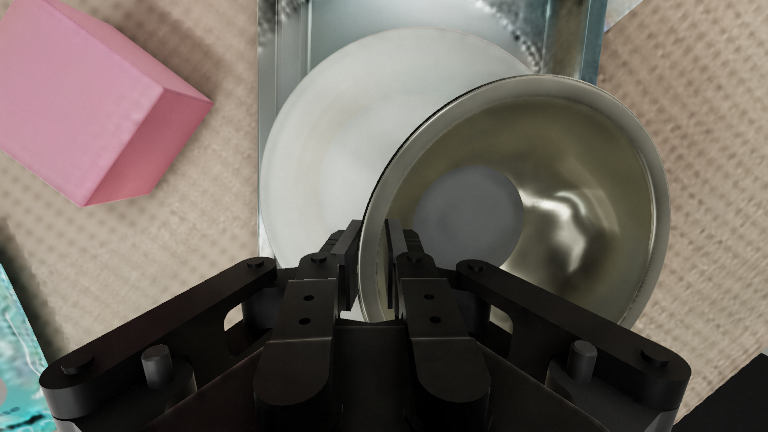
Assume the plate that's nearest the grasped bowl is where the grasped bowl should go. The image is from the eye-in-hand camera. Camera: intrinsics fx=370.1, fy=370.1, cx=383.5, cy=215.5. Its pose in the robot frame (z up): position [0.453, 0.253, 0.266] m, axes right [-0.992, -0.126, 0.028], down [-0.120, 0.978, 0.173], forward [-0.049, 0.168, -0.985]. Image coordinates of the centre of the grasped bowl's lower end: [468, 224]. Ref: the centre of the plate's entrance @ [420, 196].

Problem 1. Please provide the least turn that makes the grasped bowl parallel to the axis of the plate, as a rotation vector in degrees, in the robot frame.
[2, 11, 0]
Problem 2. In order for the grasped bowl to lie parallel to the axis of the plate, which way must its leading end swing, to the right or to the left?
Right
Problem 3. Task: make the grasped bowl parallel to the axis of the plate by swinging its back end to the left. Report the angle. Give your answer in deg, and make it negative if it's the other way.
11
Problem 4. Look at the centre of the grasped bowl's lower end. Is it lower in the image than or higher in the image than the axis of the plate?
Lower
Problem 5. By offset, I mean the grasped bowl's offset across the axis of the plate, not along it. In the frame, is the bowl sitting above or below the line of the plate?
Below
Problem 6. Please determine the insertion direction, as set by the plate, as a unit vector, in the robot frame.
[0.00, 0.00, -1.00]
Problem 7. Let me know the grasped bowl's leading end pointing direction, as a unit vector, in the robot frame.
[0.20, -0.04, -0.98]
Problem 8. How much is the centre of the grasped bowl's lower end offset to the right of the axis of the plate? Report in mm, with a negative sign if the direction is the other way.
23.4
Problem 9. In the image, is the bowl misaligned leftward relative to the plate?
No
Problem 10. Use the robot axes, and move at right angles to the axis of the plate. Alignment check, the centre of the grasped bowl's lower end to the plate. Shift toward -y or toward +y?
-y
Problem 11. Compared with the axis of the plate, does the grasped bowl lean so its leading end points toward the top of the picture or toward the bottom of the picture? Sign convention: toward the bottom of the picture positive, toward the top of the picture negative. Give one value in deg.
-3
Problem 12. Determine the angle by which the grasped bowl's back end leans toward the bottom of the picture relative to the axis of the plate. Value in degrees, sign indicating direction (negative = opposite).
3
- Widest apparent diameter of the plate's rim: 304 px
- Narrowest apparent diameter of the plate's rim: 297 px
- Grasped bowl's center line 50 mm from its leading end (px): [523, 255]
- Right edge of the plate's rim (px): [569, 196]
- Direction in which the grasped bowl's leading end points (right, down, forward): [-0.22, -0.23, 0.95]
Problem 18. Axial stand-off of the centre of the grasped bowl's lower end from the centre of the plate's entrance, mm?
Unclear when looking along the axis: roughly 5 to 27 mm. A look from the side would help.
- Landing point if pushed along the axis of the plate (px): [459, 217]
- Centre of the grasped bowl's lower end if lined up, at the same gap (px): [425, 201]
